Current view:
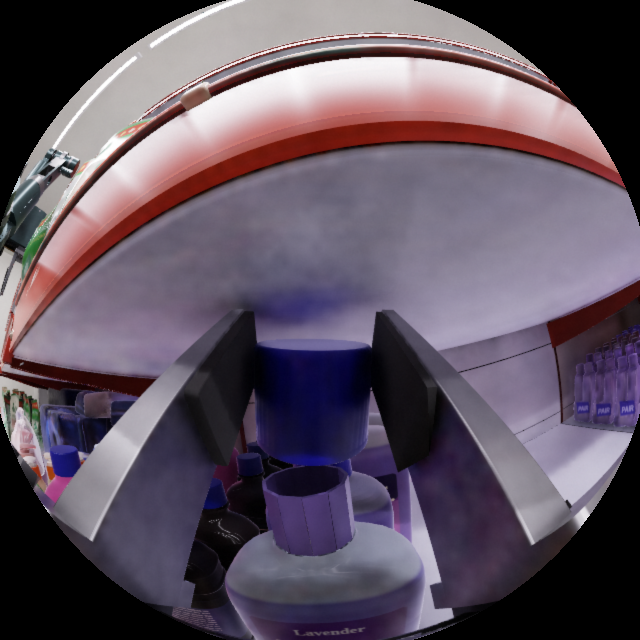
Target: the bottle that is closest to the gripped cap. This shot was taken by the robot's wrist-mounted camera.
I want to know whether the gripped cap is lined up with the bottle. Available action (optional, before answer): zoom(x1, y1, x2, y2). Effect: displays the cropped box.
zoom(170, 310, 410, 550)
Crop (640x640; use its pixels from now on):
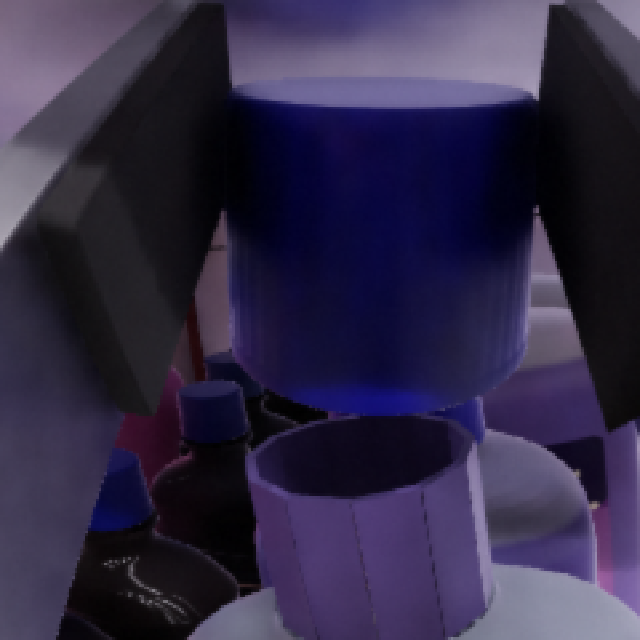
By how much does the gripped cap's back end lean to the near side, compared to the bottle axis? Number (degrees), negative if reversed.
16
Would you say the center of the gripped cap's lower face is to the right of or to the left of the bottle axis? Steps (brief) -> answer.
Leading end at (378, 332), bottle at (357, 451)
Gap along the axis ≈ 19.0 mm
Pushed straight on, it lands at (397, 457)
Its miss has a component of 37.7 px right
Scale that way ≈ 7.16 px/mm
Offset = 37.7 / 7.16 = 5.3 mm
Final answer: Right
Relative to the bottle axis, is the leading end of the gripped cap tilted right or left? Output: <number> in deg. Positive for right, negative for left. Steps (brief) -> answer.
Leading end at (378, 332)
30 mm back along its center line: (381, 113)
If it were straight, that would be at (350, 114)
The difference has a component of 26.8 px right
At about 7.74 px/mm, that's 26.8 / 7.74 = 3.5 mm
Its back end leans asin(3.5 / 30) = 7° that way, so its leading end points left
Final answer: -7
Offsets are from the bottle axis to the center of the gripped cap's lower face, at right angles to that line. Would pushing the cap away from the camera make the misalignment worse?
No
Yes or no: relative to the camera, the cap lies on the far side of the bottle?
No
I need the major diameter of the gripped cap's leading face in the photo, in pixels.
297 px
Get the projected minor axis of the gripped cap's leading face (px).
141 px
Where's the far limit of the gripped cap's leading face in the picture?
(371, 276)
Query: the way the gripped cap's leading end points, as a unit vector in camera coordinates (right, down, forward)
[-0.02, 1.00, 0.00]
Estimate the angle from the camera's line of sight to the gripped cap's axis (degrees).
62°
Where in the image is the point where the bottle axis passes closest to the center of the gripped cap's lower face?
(339, 330)
